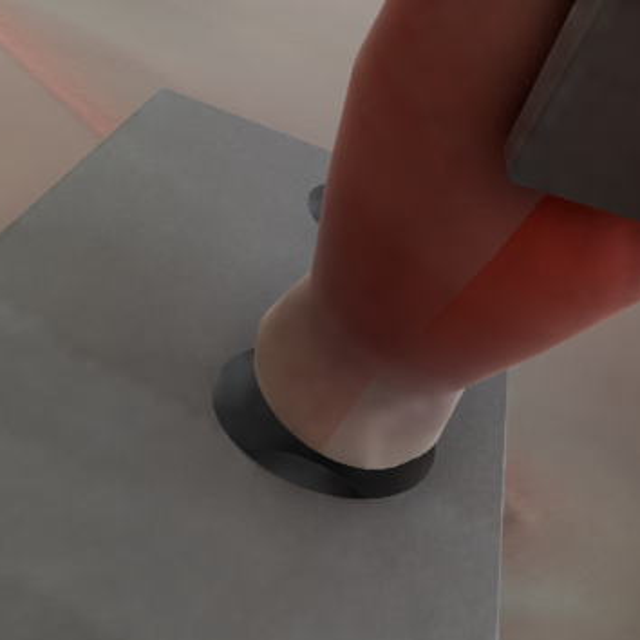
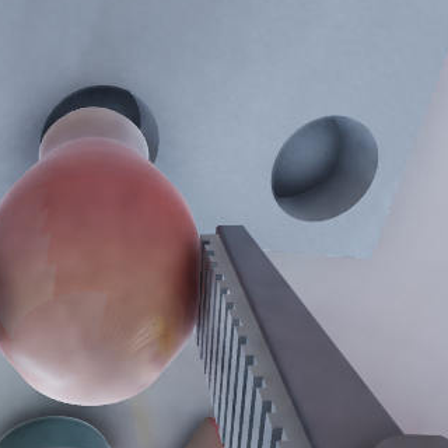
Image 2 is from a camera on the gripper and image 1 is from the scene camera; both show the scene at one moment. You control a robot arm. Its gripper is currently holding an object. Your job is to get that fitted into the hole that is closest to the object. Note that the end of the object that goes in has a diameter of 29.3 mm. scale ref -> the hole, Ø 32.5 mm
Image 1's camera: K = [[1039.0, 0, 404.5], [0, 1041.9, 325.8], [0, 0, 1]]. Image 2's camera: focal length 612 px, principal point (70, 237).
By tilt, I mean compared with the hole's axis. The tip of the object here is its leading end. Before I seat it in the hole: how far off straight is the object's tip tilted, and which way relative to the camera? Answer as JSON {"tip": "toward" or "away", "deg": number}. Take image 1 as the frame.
{"tip": "away", "deg": 8}
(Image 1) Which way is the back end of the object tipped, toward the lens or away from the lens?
Toward the lens
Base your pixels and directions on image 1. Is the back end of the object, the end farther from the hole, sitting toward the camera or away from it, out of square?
Toward the camera
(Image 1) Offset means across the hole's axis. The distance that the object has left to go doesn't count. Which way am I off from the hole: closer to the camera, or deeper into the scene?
Closer to the camera.
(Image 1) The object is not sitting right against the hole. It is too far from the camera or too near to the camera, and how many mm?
Too near to the camera, by 3.0 mm.
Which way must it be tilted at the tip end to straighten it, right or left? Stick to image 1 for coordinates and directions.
right
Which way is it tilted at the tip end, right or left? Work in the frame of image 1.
left
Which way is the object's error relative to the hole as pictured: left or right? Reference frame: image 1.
Right
